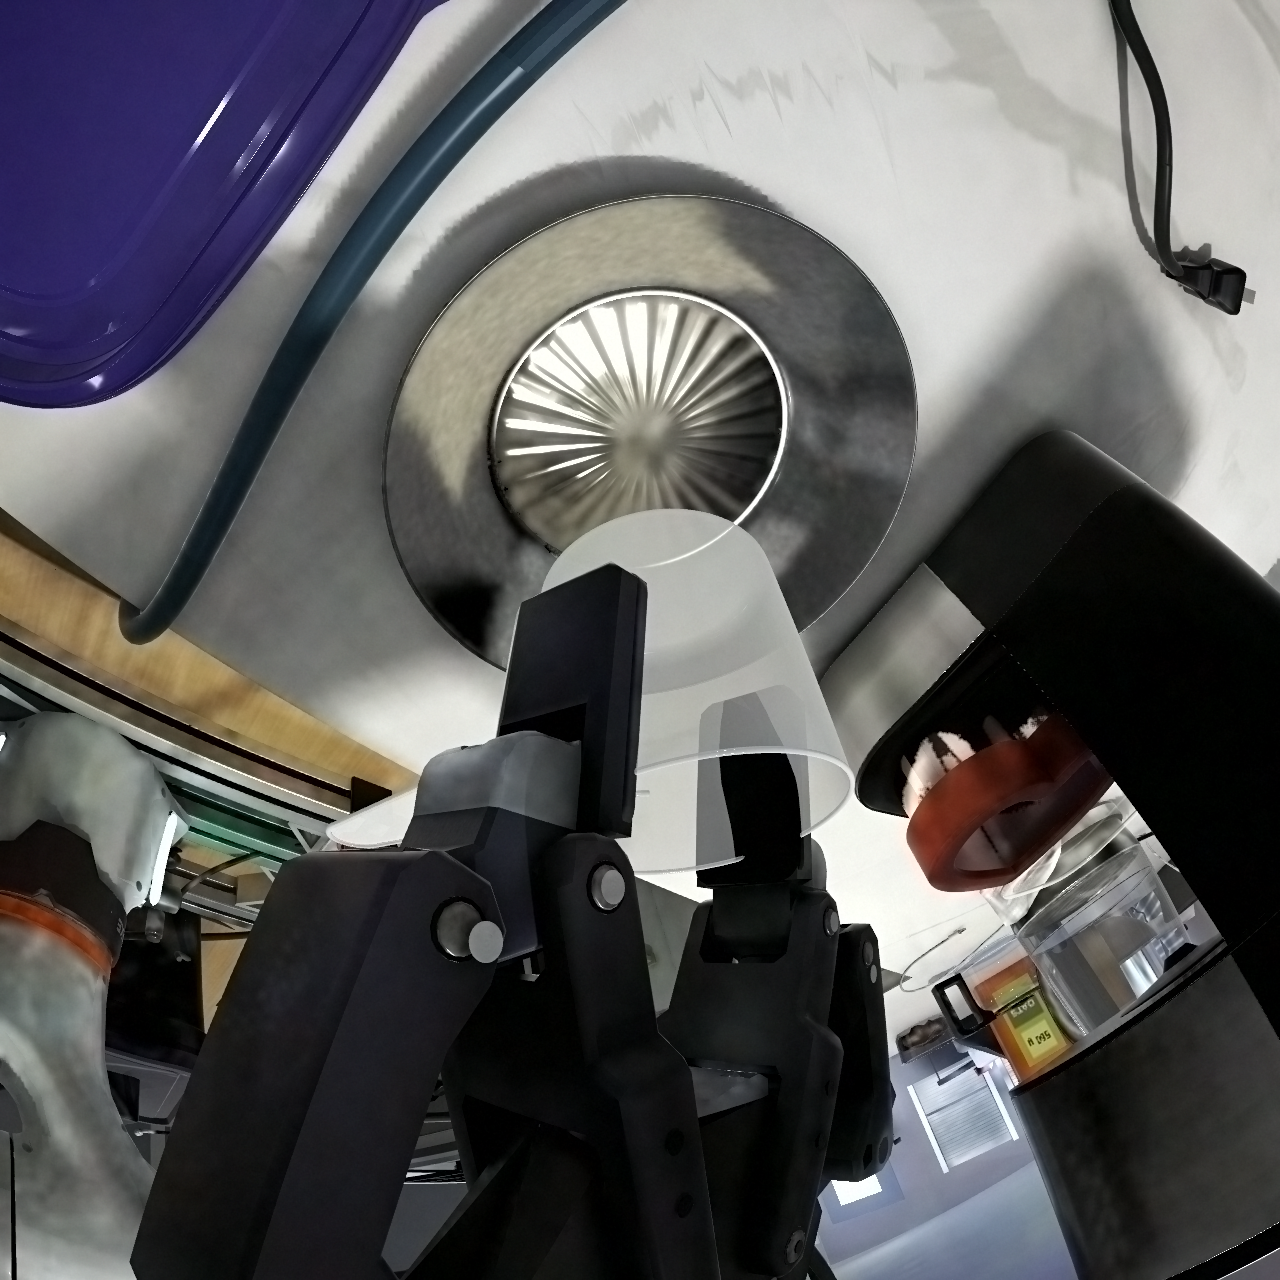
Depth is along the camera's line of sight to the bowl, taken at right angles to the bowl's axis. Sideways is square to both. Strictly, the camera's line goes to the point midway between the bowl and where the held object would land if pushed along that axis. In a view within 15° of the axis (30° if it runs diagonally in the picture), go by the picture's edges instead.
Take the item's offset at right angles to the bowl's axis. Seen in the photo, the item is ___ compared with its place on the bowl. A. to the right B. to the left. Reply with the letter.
B
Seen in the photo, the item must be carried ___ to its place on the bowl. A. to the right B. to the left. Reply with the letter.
A
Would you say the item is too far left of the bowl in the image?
Yes
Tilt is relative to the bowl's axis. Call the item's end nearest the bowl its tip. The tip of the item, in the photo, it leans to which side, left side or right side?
right
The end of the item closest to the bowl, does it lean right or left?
It leans right.
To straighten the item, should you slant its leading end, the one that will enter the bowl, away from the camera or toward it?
away
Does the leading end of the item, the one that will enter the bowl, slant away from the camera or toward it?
toward
